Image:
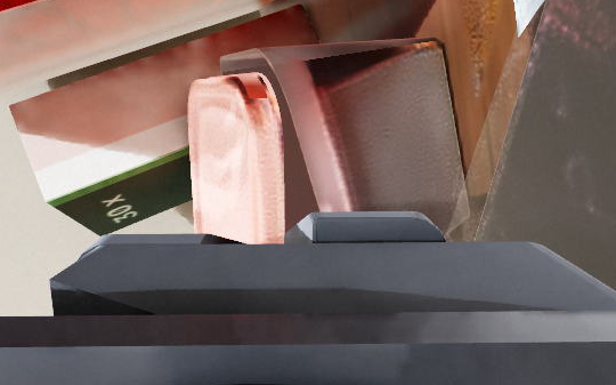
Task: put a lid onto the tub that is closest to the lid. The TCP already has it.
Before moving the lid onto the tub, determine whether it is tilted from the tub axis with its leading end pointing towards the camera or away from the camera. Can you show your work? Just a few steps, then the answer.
If it were straight, the lid would be seen about 85° from end-on
It's seen about 75° from end-on
Its tail end leans 85 - 75 = 10° towards the camera, so its leading end points away from the camera
Final answer: away
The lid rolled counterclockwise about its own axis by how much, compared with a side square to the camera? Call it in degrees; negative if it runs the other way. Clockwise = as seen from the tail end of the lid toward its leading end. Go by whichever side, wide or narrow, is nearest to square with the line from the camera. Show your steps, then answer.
Across its leading end, its midline runs from (232, 75) to (241, 325)
Square to the camera, that would run from (223, 80) to (250, 336)
So it's rolled about 15° clockwise
Final answer: -15
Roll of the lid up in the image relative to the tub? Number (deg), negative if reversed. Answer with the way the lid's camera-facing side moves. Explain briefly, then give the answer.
Across its leading end, its midline runs from (232, 75) to (241, 325)
Matched to the tub, that would run from (232, 75) to (240, 325)
So it's rolled about 1° up in the image
Final answer: 1
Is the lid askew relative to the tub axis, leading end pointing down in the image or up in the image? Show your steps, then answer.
Leading end at (237, 209)
10 mm back along its center line: (213, 212)
If it were straight, that would be at (214, 218)
The difference has a component of 6.7 px up in the image
At about 2.48 px/mm, that's 6.7 / 2.48 = 2.7 mm
Its tail end leans asin(2.7 / 10) = 16° that way, so its leading end points down in the image
Final answer: down
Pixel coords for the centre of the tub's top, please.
(275, 175)
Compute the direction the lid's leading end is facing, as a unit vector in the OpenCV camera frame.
[0.94, -0.10, 0.32]
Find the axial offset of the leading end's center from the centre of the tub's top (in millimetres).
18.7
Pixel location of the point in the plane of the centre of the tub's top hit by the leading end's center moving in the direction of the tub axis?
(278, 193)
